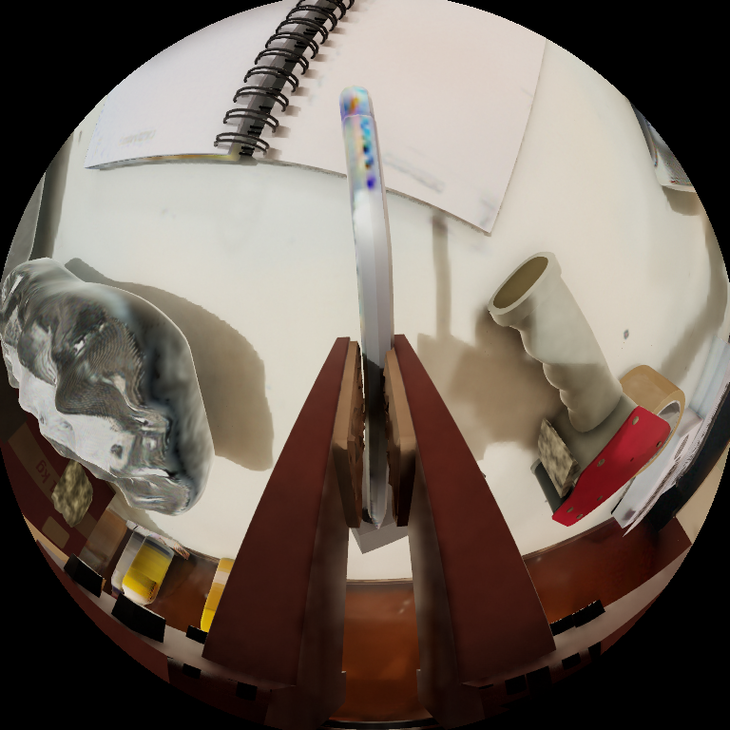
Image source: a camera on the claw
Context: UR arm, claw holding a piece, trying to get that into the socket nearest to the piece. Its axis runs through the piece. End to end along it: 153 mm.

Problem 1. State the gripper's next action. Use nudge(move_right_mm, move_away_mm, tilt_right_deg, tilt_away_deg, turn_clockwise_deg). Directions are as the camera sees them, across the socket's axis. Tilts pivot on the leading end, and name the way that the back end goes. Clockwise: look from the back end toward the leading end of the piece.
nudge(-2.3, 8.8, 0, 0, 0)
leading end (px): [377, 527]
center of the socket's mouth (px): [372, 513]
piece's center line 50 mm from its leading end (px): [375, 456]
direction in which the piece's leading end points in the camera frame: [0.05, 0.90, 0.44]
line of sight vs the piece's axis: 28°
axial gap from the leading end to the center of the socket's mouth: 1.0 mm
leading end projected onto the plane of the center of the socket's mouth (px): [378, 528]
